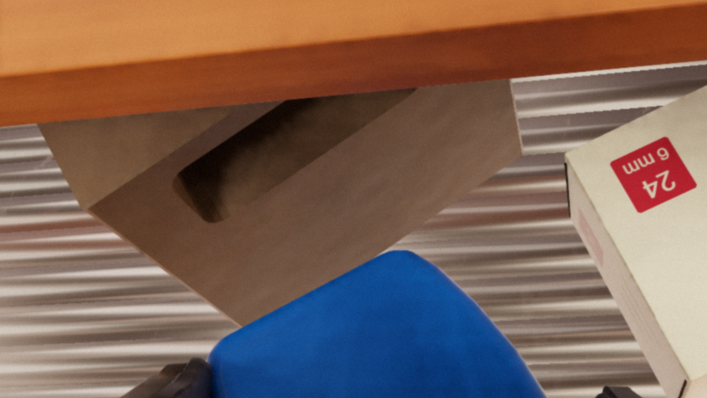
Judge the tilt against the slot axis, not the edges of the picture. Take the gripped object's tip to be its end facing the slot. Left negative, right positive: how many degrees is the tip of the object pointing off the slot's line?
2°
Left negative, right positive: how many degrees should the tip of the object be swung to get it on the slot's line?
-2°
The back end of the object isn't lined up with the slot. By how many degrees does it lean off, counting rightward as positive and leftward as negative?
-2°
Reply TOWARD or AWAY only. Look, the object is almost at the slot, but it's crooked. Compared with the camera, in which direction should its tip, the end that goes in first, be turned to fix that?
TOWARD
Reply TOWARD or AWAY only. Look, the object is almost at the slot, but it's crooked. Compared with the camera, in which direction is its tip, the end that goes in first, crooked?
AWAY
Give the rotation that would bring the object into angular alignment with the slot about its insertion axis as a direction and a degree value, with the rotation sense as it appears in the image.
anticlockwise 13 deg
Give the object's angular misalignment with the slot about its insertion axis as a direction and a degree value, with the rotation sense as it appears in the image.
clockwise 13 deg
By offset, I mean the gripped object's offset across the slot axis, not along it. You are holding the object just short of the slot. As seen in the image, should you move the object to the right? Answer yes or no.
Yes
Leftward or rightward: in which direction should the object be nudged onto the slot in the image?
Rightward
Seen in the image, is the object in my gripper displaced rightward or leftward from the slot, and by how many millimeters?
Leftward, 15.8 mm
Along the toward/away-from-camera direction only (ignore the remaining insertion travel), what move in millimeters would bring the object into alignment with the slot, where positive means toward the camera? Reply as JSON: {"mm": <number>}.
{"mm": 4.7}
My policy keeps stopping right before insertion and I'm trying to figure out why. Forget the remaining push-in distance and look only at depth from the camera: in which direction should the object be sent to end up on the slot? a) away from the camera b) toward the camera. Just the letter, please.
b
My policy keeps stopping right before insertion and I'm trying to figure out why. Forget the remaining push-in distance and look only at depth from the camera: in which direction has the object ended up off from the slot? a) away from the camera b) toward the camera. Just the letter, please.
a
